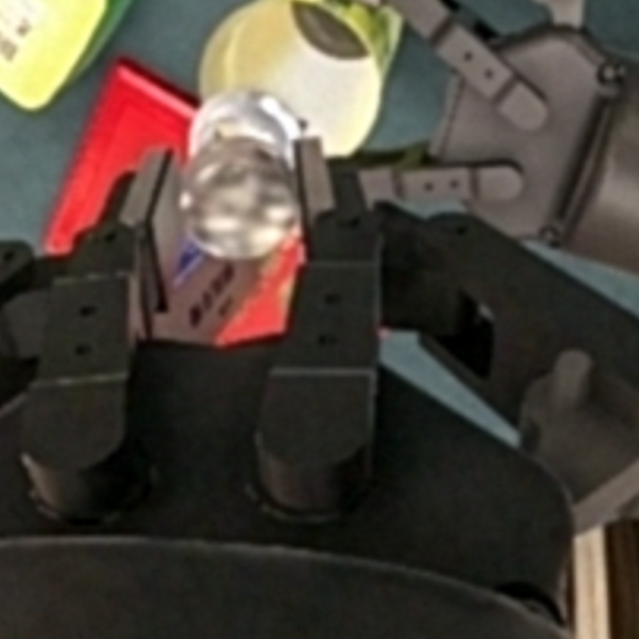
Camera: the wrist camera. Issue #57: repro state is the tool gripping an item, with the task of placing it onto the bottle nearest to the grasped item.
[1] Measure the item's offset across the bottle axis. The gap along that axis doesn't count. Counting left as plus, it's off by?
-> -4.9 mm
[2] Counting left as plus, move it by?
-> 4.9 mm
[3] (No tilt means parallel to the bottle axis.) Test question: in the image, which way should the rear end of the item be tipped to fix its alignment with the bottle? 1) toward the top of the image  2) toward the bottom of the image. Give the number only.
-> 1
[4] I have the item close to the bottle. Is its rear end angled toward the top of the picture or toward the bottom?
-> Bottom
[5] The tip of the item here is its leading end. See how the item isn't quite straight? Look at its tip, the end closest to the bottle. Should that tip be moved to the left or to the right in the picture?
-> Right
